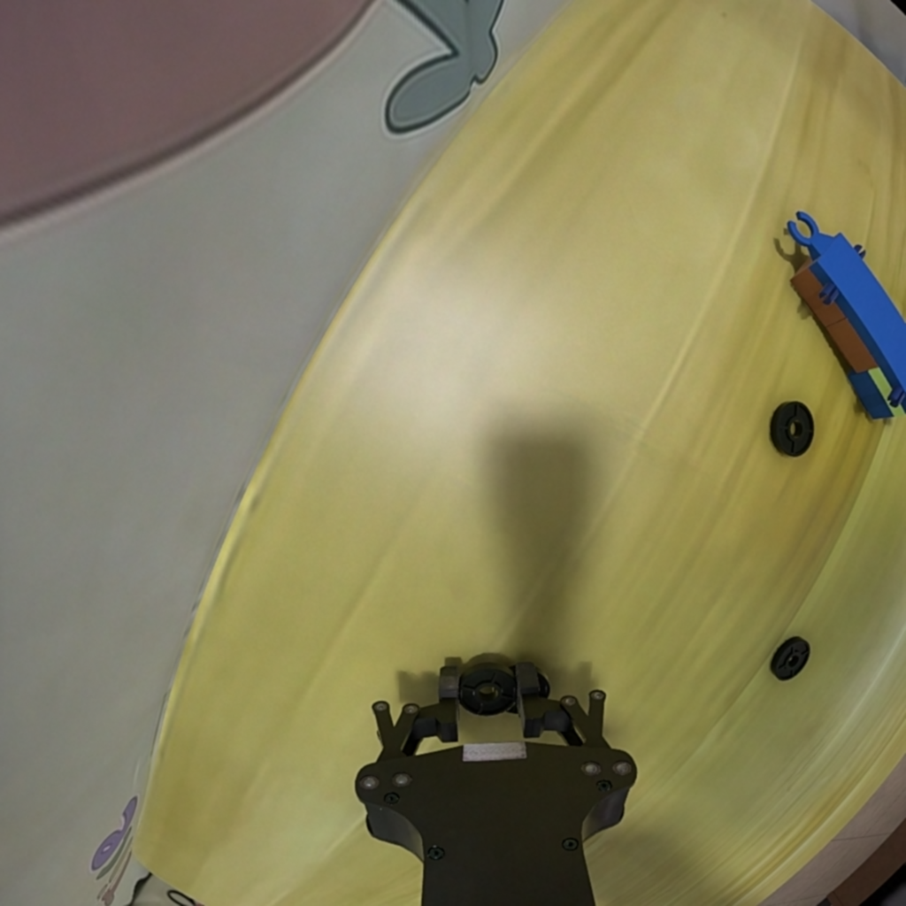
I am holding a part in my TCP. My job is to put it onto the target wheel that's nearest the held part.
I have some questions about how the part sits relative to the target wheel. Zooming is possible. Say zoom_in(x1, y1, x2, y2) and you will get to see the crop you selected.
zoom_in(370, 580, 580, 790)
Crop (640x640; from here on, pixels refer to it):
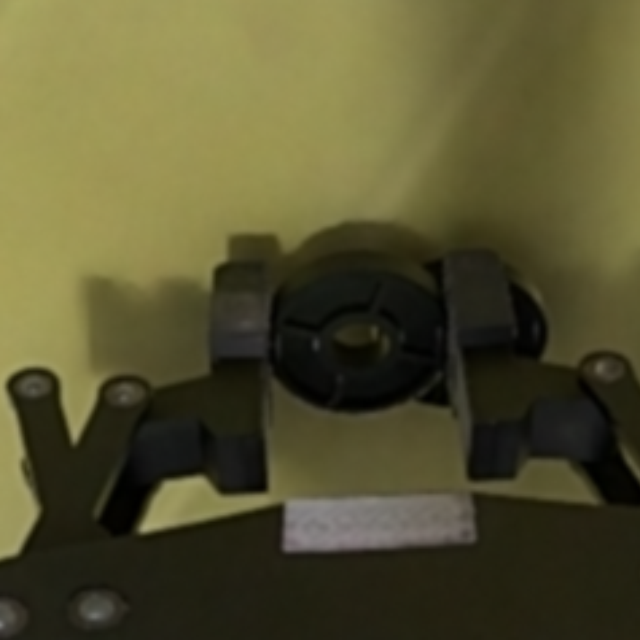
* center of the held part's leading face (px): (357, 323)
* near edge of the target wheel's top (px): (455, 275)
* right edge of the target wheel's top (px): (549, 332)
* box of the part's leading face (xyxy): [264, 247, 448, 393]
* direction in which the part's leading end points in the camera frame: [0.02, -0.09, 1.00]
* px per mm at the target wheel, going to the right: 6.5
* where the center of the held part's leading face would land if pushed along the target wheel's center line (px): (355, 301)
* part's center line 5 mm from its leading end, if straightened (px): (358, 342)

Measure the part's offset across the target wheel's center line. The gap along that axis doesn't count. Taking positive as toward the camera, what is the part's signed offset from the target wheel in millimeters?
+11 mm

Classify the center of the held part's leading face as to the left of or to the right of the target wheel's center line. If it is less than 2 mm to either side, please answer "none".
left

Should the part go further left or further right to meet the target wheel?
right
